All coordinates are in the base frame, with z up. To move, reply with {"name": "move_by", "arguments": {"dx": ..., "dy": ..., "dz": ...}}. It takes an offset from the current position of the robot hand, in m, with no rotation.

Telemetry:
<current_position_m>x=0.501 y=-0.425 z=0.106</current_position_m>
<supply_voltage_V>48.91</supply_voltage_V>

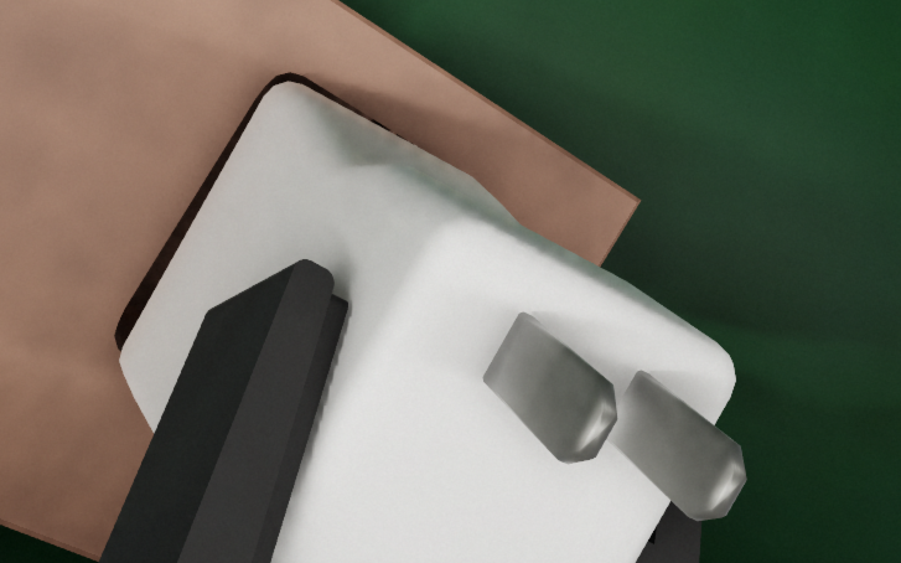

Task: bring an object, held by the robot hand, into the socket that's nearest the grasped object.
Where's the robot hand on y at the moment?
-0.425
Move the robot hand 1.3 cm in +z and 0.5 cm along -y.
{"name": "move_by", "arguments": {"dx": 0.000, "dy": -0.005, "dz": 0.013}}
